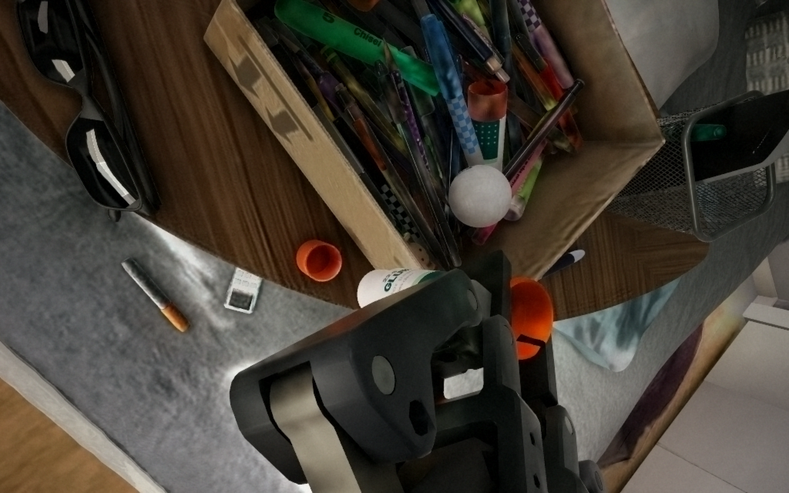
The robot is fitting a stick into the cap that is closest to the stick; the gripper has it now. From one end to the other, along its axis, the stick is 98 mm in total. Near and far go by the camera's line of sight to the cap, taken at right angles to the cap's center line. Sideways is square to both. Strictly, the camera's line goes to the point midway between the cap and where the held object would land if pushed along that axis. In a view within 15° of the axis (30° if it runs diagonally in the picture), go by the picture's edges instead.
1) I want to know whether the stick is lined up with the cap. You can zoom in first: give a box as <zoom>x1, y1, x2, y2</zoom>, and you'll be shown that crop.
<zoom>260, 170, 440, 350</zoom>
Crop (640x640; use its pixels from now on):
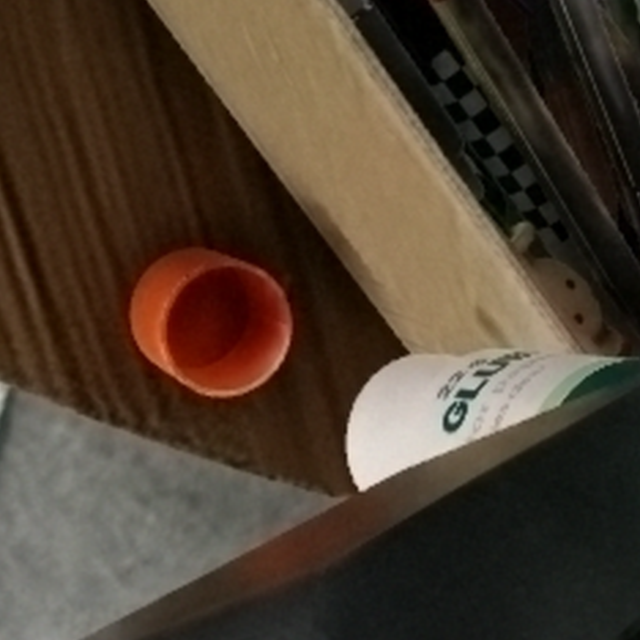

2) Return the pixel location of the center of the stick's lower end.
[422, 438]

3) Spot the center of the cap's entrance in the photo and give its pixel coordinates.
[227, 329]

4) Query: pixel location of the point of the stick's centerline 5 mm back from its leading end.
[440, 441]

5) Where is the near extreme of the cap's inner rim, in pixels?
[173, 301]

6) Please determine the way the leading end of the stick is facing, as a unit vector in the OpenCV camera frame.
[-0.51, 0.00, 0.86]

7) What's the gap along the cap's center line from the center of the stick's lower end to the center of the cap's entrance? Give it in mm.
103.8 mm

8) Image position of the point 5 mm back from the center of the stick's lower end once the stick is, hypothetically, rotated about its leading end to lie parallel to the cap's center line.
[437, 446]

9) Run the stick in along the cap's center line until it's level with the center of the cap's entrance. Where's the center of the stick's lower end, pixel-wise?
[206, 325]

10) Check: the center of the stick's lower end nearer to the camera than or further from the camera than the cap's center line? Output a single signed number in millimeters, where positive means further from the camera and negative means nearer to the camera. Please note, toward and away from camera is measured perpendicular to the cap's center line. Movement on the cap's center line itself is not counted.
-3.9

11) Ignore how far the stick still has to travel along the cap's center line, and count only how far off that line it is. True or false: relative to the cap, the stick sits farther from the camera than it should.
False

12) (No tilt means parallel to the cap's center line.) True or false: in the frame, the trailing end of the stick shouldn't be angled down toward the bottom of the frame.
False

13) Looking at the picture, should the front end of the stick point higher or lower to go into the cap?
higher
